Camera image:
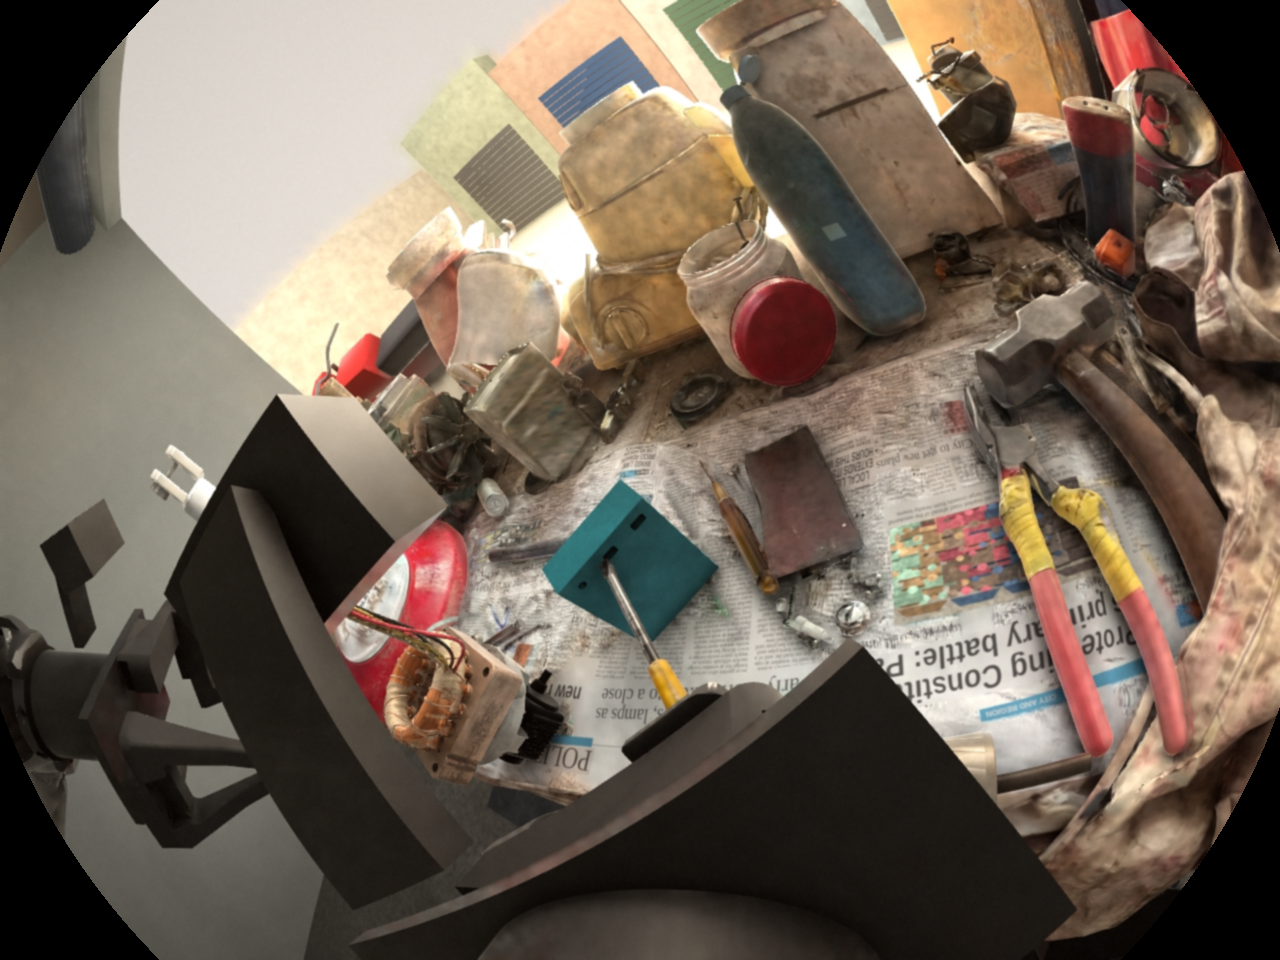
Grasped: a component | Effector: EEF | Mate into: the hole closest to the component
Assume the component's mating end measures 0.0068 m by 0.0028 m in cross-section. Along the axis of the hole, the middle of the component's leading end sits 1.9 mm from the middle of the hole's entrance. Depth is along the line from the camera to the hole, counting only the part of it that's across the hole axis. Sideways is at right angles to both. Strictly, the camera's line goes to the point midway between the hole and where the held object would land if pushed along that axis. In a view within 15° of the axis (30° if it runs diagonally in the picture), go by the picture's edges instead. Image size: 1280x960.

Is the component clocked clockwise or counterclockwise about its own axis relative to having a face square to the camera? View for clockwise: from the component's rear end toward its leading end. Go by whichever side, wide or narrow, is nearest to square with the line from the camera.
counterclockwise
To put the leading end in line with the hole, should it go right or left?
right
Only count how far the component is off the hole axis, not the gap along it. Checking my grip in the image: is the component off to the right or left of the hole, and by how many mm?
Left, 4.9 mm
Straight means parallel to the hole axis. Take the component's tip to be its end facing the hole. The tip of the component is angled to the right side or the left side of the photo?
It is angled to the right side.
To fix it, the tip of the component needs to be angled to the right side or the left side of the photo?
It needs to be angled to the left side.
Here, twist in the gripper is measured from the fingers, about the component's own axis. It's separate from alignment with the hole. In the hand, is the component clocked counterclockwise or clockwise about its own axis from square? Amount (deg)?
clockwise, 4°
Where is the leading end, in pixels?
(603, 561)
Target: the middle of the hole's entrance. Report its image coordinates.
(610, 554)
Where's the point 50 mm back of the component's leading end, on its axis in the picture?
(640, 627)
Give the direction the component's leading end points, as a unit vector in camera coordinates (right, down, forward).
[-0.37, -0.43, 0.82]
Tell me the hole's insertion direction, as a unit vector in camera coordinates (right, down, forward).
[-0.48, -0.36, 0.80]
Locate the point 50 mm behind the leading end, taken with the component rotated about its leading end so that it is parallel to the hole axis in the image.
(653, 619)
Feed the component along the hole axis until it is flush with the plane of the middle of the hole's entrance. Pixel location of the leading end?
(601, 559)
